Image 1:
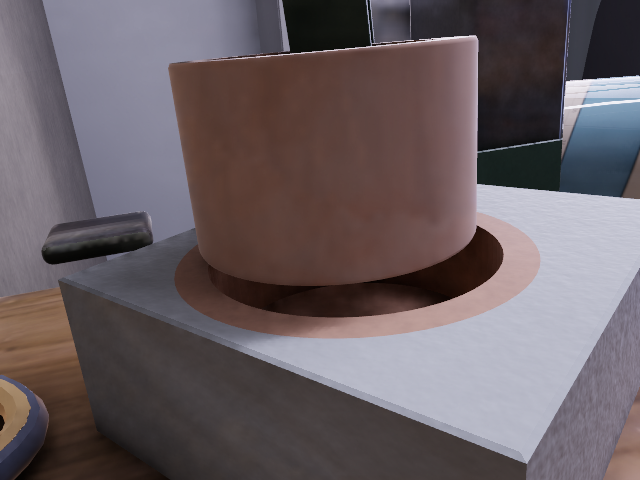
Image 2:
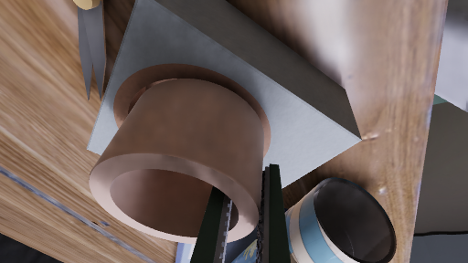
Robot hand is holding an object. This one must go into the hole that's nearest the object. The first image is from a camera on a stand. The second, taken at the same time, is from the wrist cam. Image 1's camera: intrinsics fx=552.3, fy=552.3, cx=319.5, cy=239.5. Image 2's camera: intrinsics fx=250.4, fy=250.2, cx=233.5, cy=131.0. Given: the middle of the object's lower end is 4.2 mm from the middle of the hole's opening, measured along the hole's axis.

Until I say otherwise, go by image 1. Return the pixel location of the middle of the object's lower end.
[335, 229]

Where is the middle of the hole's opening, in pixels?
[352, 249]

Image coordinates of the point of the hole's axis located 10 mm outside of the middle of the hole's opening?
[350, 215]

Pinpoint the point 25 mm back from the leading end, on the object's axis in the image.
[329, 144]

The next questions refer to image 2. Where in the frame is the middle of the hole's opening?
[192, 134]

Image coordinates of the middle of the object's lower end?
[199, 134]

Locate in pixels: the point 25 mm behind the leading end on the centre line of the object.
[188, 166]

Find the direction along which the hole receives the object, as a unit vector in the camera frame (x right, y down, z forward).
[0.13, -0.70, 0.71]

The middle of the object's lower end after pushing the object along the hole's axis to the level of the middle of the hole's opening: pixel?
[200, 129]

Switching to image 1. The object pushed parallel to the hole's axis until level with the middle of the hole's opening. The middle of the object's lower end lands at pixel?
[336, 243]

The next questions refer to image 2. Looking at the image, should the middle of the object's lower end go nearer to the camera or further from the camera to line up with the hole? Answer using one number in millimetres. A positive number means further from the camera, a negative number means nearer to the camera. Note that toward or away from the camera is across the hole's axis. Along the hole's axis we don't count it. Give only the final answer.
6.5

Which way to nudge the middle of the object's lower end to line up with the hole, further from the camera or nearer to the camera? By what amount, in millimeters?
6.5 mm further

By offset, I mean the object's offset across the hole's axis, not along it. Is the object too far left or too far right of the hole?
right

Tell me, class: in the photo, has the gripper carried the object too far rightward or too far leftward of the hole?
It has carried it too far rightward.

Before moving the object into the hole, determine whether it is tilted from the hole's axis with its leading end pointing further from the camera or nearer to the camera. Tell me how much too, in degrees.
0 degrees

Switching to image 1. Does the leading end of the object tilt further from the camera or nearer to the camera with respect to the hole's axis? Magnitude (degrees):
0 degrees
